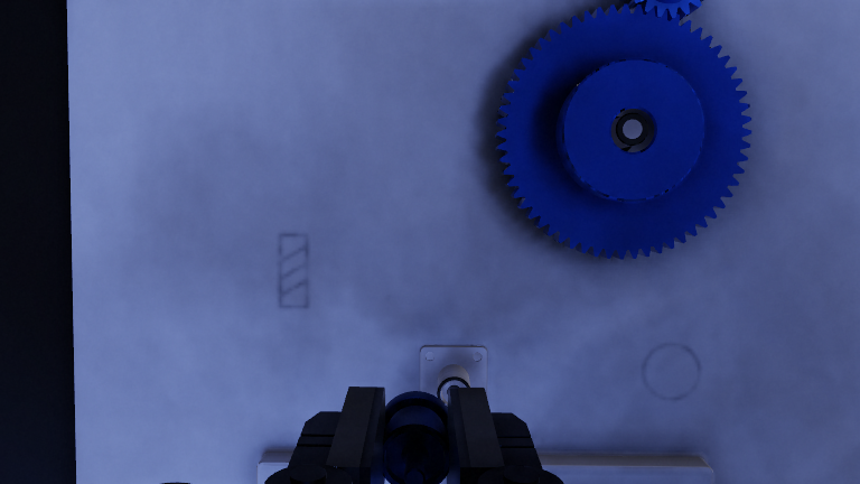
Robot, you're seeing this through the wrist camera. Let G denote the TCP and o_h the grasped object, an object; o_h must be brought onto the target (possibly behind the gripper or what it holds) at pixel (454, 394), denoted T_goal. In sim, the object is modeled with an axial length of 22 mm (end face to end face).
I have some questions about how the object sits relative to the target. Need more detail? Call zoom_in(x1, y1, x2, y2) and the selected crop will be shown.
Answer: zoom_in(280, 264, 500, 484)
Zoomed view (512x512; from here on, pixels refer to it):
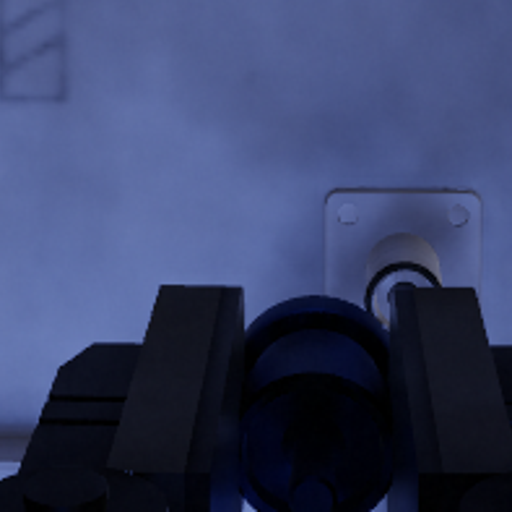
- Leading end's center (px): x=316, y=372
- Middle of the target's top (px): x=404, y=302
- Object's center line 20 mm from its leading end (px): x=312, y=483
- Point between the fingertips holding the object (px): x=315, y=434
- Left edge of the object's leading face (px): x=231, y=372
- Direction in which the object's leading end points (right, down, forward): [0.00, -0.21, 0.98]

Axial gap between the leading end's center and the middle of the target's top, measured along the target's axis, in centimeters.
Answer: Hard to tell from nearly end-on: about 1.70 to 3.80 cm. A side view would settle it.
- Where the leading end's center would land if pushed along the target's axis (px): x=326, y=281

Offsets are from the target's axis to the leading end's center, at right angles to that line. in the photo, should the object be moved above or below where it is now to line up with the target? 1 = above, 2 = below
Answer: 2

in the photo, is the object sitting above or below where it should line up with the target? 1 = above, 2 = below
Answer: 1

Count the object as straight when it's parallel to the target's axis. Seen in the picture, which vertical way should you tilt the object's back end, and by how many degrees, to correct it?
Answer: Up, 8°

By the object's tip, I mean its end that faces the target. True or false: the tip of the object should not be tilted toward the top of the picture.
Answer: True
